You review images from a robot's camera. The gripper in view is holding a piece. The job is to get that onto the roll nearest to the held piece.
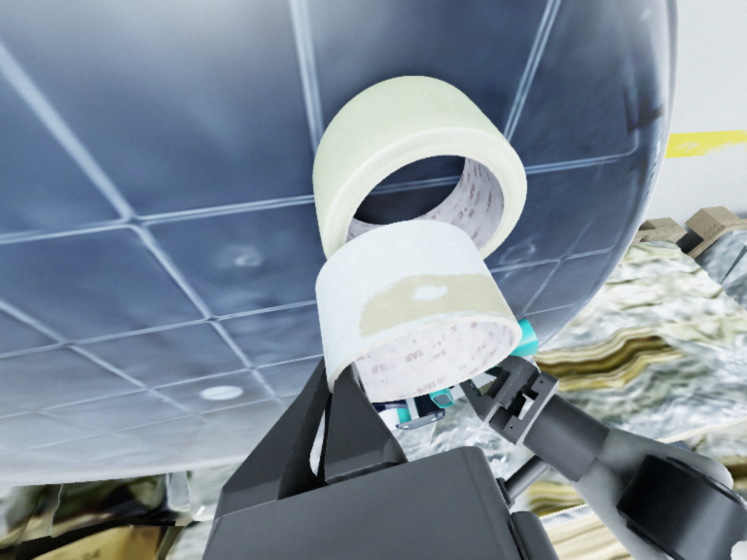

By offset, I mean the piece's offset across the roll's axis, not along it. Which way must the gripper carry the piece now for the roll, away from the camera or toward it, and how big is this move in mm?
Toward the camera, 22.1 mm.
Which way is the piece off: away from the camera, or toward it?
away
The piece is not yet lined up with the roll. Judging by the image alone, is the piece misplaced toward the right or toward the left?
Toward the left
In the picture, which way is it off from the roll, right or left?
left
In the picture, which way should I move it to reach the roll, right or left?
right
